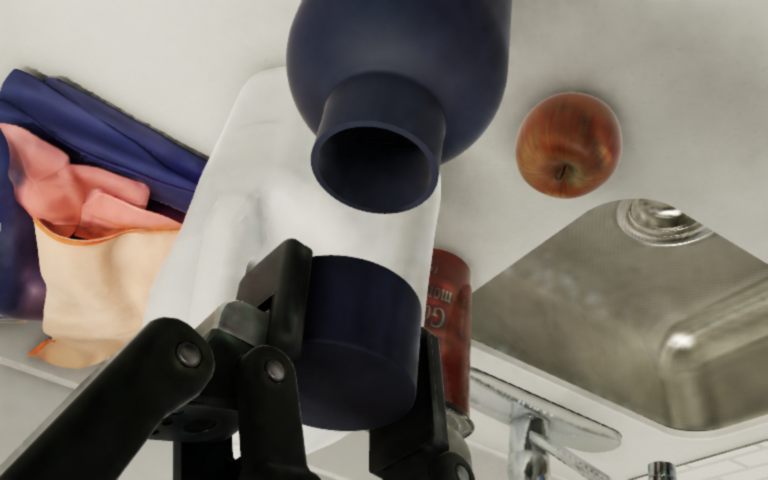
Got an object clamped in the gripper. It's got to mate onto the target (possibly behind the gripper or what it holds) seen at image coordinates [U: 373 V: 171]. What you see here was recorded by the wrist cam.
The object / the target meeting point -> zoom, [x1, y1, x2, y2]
[110, 20, 520, 430]
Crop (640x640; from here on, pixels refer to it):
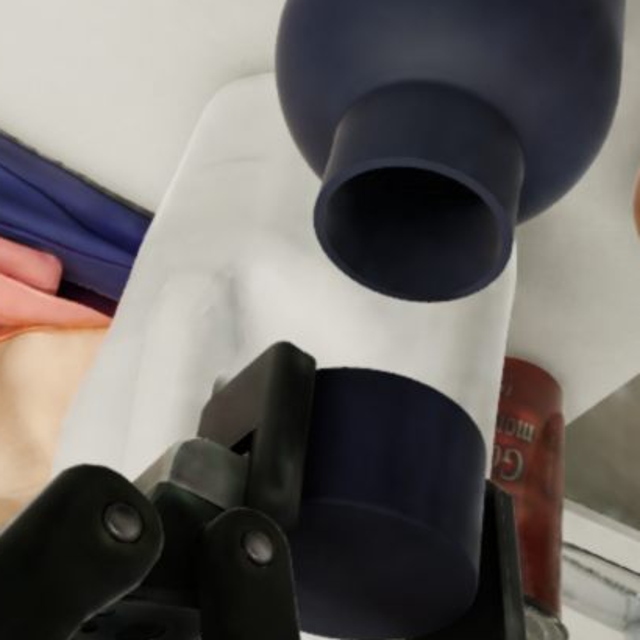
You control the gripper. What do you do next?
Swing the object's tail end 2 degrees left and 5 degrees away from the camera, pivoting on its leading end. Shift the object 18.2 mm toward the camera. Then guide it straight on.
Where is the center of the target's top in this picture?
(412, 235)
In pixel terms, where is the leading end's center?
(364, 446)
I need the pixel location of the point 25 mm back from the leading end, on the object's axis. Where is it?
(342, 572)
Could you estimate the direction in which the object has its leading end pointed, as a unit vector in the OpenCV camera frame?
[0.10, -0.72, 0.68]
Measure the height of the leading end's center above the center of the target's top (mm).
34.3 mm
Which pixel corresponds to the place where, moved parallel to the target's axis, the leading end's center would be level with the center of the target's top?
(398, 299)
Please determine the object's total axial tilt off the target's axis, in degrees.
6 degrees
